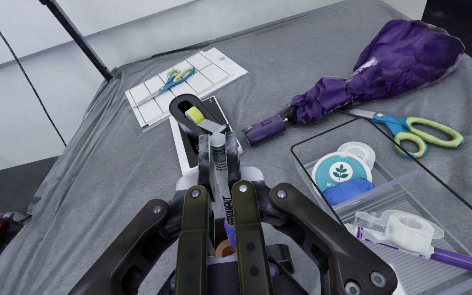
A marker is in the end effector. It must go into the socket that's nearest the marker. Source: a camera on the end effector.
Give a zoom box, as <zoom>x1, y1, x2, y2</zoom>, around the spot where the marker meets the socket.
<zoom>180, 190, 280, 290</zoom>
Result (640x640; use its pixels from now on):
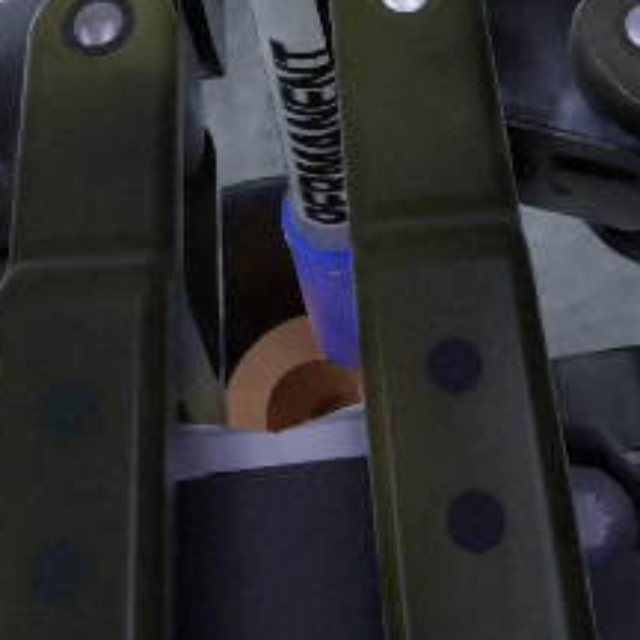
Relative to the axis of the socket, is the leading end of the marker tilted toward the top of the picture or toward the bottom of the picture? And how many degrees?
2° down
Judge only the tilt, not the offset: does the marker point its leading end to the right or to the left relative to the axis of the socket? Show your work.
Leading end at (356, 325)
50 mm back along its center line: (334, 199)
If it were straight, that would be at (275, 212)
The difference has a component of 57.6 px to the right
At about 6.24 px/mm, that's 57.6 / 6.24 = 9.2 mm
Its back end leans asin(9.2 / 50) = 11° that way, so its leading end points to the left
=> Left
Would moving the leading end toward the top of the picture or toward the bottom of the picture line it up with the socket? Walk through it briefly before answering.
Leading end at (356, 325), socket at (313, 410)
Gap along the axis ≈ 3.2 mm
Pushed straight in, it lands at (360, 332)
Its miss has a component of 74.5 px toward the top of the picture
Scale that way ≈ 5.76 px/mm
Offset = 74.5 / 5.76 = 12.9 mm
=> Down
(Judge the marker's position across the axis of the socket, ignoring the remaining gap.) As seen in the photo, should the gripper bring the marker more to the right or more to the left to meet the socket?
It should bring it more to the left.
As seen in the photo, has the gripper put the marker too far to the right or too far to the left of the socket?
It has put it too far to the right.
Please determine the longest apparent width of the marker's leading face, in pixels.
88
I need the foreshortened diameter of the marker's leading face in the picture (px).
85
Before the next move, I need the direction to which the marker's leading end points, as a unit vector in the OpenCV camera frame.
[0.07, 0.68, 0.73]
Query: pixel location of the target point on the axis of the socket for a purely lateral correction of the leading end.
(308, 405)
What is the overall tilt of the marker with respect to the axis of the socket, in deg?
11
